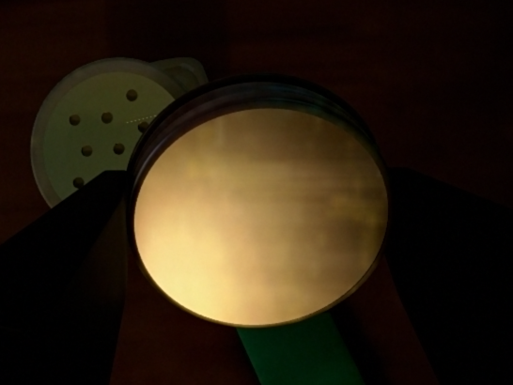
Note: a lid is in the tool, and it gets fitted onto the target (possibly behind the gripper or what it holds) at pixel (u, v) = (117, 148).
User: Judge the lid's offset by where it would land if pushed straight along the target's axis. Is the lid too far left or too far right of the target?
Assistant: right
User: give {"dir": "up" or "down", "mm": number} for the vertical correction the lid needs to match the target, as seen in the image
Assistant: {"dir": "up", "mm": 9}
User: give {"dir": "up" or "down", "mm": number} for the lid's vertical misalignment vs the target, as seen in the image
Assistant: {"dir": "down", "mm": 9}
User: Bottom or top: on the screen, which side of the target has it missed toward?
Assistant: bottom
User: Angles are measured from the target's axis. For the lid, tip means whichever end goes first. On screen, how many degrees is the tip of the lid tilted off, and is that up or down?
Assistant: 27°, up
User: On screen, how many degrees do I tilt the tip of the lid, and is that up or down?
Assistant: 27°, down
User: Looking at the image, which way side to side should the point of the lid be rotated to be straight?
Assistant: Right
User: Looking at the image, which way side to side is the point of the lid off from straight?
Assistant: Left
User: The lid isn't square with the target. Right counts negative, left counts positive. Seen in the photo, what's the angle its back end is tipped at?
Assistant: -6°
